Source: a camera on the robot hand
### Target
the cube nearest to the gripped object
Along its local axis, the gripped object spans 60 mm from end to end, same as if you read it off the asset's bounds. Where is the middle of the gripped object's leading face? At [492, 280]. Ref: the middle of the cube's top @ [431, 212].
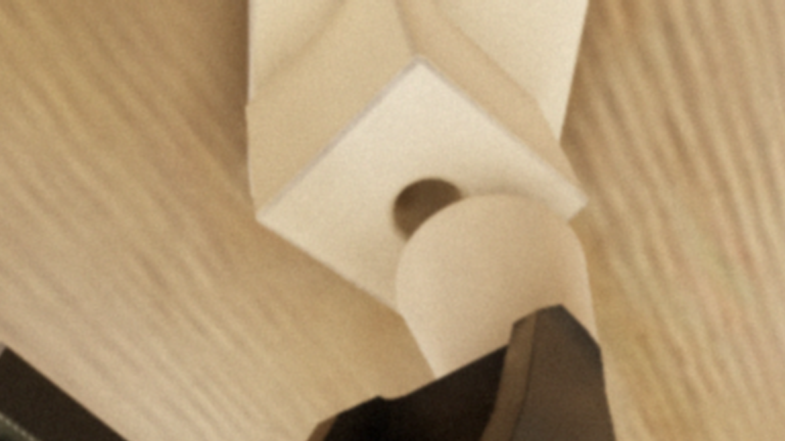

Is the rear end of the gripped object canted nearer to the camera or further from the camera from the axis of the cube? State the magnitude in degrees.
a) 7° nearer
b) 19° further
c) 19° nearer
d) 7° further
a
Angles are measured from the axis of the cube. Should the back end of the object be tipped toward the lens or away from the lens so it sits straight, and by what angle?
Away from the lens, 7°
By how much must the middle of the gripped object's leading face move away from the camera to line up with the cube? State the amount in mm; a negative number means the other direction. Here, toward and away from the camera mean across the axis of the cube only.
-8
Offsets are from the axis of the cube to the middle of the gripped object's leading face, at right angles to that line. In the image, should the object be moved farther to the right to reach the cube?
No
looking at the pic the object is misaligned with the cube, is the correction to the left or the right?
to the left
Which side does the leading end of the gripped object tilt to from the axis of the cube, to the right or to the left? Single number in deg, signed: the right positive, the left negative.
+1
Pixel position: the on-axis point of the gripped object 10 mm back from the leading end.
[506, 320]
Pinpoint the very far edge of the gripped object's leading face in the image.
[515, 354]
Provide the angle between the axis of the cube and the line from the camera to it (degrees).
33°
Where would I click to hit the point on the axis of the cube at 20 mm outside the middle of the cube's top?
[459, 306]
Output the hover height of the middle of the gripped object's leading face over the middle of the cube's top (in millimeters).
7 mm
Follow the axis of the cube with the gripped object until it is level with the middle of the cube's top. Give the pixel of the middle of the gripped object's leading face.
[482, 251]
